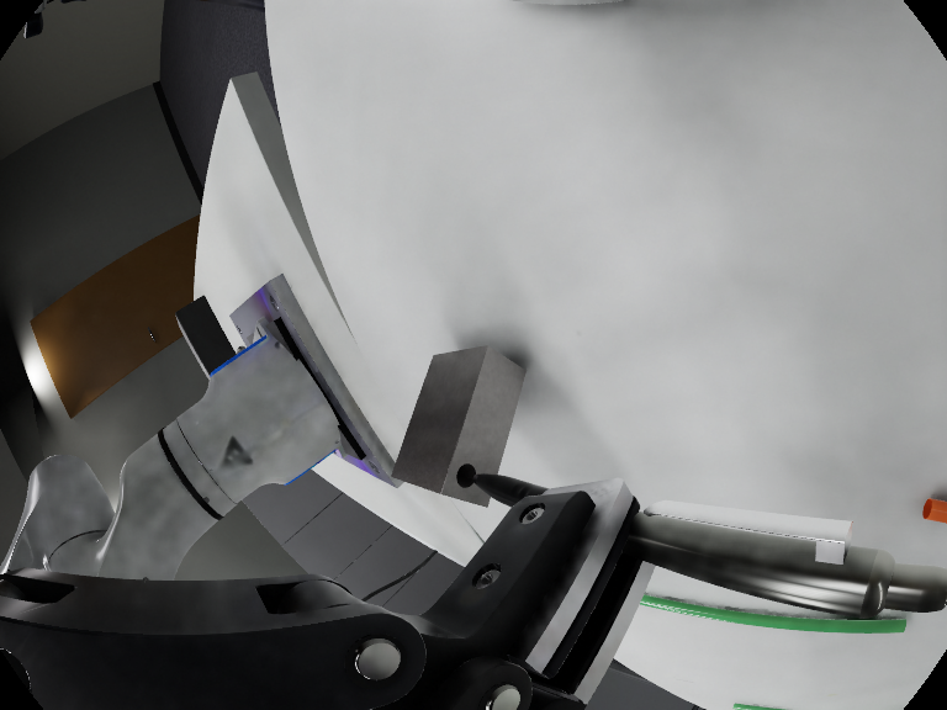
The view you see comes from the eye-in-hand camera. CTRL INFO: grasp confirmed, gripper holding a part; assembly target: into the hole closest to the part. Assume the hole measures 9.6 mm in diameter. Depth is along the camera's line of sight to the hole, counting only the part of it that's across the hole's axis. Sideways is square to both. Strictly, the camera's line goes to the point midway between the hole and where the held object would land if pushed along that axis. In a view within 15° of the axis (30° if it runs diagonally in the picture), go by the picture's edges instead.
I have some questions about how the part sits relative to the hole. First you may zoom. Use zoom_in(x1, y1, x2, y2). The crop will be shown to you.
zoom_in(440, 400, 570, 530)
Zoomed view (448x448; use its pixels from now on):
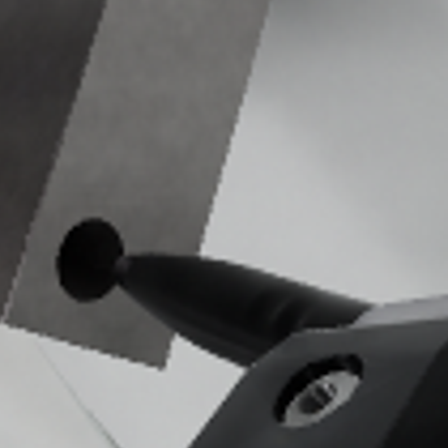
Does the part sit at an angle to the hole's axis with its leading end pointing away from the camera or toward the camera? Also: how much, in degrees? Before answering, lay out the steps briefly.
Leading end at (126, 270)
30 mm back along its center line: (259, 321)
If it were straight, that would be at (340, 315)
The difference has a component of 66.2 px toward the camera
At about 7.55 px/mm, that's 66.2 / 7.55 = 8.8 mm
Its tail end leans asin(8.8 / 30) = 17° that way, so its leading end points away from the camera
Answer: 17° away
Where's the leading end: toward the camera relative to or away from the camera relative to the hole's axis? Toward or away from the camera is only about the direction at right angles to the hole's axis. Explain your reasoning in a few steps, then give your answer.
Leading end at (126, 270), hole at (91, 260)
Gap along the axis ≈ 8.5 mm
Pushed straight in, it lands at (77, 259)
Its miss has a component of 13.4 px toward the camera
Scale that way ≈ 7.0 px/mm
Offset = 13.4 / 7.0 = 1.9 mm
Answer: toward
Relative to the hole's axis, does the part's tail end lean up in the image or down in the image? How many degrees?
4° down
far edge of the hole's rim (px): (122, 267)
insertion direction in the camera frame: [-0.63, 0.10, 0.77]
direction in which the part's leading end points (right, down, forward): [-0.37, 0.15, 0.92]
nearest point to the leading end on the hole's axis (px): (140, 271)
